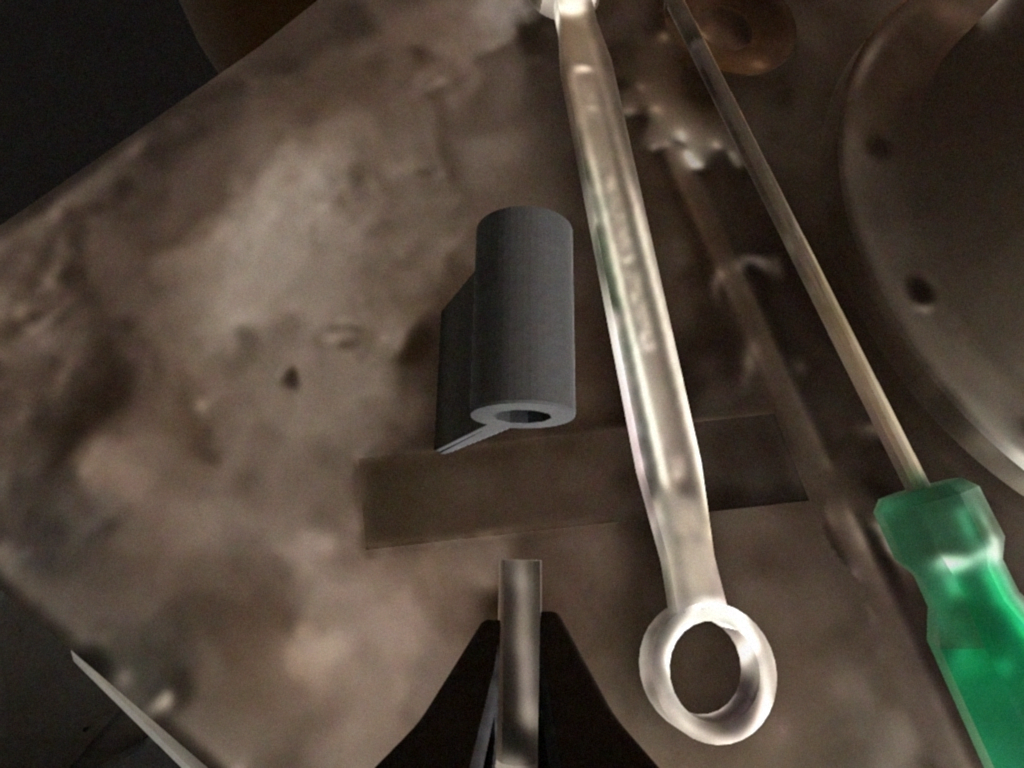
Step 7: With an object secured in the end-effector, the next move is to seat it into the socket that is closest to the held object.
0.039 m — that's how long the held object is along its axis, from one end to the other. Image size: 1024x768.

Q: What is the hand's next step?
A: Shift the object 1.7 mm towards the camera. Then slide it straight in.
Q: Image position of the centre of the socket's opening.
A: (522, 416)
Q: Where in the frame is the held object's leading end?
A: (520, 559)
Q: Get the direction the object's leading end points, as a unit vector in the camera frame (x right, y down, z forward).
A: [0.01, -0.96, 0.26]
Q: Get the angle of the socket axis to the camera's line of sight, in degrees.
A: 76 degrees
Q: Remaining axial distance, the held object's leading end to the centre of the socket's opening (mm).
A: 27.2 mm
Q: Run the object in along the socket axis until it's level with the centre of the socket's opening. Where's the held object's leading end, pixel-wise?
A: (521, 418)
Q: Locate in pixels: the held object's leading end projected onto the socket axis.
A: (521, 559)
